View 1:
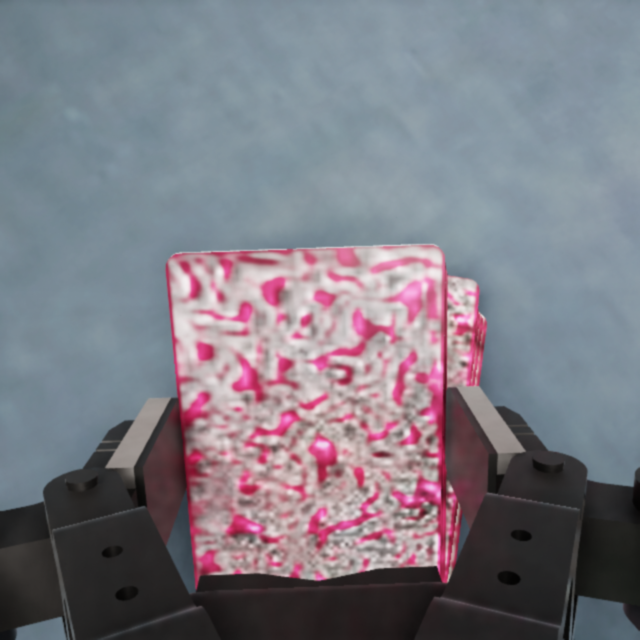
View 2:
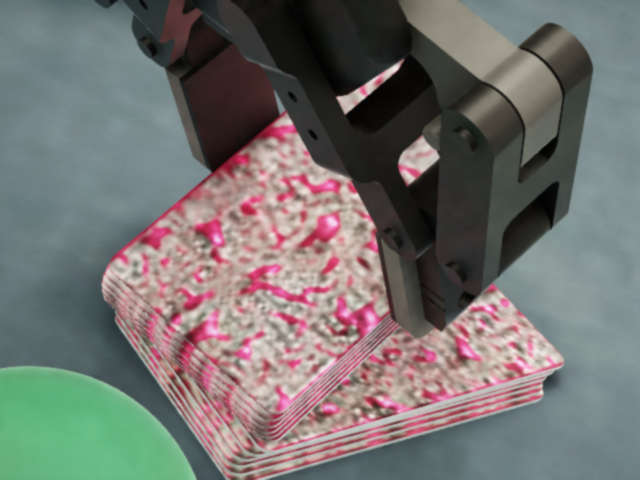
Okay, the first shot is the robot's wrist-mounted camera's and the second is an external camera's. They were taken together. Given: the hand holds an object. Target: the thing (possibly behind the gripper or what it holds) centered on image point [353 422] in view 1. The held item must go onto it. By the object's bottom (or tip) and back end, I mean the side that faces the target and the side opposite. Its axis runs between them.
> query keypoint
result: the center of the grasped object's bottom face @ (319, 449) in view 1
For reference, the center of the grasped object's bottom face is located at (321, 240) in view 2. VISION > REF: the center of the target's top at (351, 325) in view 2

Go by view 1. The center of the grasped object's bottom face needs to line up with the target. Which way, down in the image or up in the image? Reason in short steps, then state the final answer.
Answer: Bottom at (319, 449), target at (353, 422)
Gap along the axis ≈ 21.9 mm
Pushed straight on, it lands at (319, 453)
Its miss has a component of 30.3 px down in the image
Scale that way ≈ 3.81 px/mm
Offset = 30.3 / 3.81 = 8.0 mm
So: up
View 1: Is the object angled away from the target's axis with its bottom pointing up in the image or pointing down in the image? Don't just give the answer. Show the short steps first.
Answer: Bottom at (319, 449)
10 mm back along its center line: (320, 470)
If it were straight, that would be at (319, 448)
The difference has a component of 22.3 px down in the image
At about 4.65 px/mm, that's 22.3 / 4.65 = 4.8 mm
Its back end leans asin(4.8 / 10) = 29° that way, so its bottom points up in the image
So: up
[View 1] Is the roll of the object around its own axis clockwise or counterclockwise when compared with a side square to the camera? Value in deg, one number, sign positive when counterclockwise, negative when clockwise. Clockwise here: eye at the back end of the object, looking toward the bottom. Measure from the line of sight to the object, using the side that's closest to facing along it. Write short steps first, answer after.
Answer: Across its bottom, its midline runs from (192, 455) to (445, 443)
Square to the camera, that would run from (192, 454) to (445, 445)
So it's rolled about 1° counterclockwise
So: 1
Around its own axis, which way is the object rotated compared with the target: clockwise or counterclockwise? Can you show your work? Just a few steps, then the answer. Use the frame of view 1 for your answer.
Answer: Across its bottom, its midline runs from (192, 455) to (445, 443)
Matched to the target, that would run from (193, 430) to (442, 468)
So it's rolled about 13° counterclockwise
So: counterclockwise
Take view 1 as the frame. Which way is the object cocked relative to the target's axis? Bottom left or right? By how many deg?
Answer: 1° left
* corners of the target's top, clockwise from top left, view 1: (275, 246), (484, 280), (442, 622), (209, 579)
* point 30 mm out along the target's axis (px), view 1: (360, 412)
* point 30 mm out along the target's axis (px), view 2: (381, 225)
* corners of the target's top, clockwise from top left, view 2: (123, 283), (432, 218), (572, 366), (252, 457)
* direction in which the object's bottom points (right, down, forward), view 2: [0.15, 0.54, 0.83]
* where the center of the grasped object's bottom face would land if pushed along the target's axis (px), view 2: (301, 313)
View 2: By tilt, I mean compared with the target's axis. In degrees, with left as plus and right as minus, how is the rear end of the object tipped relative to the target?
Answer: +16°
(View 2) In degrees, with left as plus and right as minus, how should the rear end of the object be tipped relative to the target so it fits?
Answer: -16°
